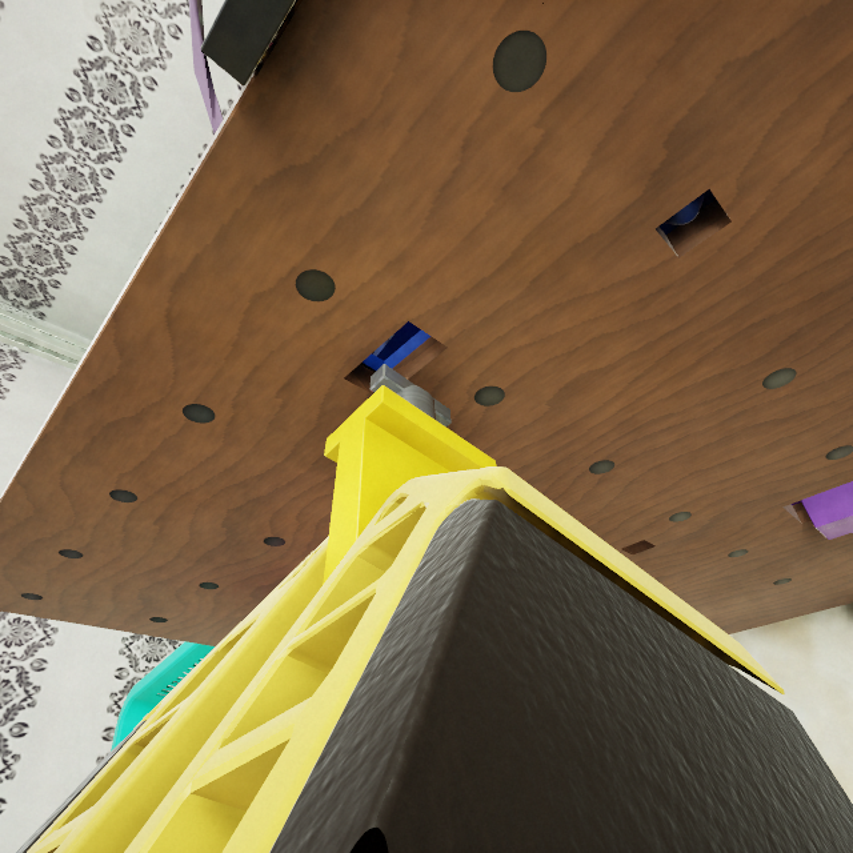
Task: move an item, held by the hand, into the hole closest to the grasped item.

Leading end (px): [411, 393]
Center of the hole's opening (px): [394, 363]
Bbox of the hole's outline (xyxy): [344, 321, 446, 398]
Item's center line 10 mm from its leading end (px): [412, 429]
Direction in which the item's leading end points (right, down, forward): [-0.04, -0.66, 0.75]
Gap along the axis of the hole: 3.8 mm
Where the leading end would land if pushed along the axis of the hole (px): [410, 378]
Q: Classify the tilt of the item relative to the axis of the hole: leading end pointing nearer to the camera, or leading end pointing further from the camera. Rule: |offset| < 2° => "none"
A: Further
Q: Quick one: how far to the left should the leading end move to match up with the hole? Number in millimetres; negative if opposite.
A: +2.9
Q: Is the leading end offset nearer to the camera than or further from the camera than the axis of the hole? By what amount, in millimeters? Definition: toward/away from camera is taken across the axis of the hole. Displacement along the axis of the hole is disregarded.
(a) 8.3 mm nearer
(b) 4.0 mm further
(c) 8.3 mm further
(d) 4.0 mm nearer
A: b
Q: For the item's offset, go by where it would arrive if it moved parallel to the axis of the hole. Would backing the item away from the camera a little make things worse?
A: Yes
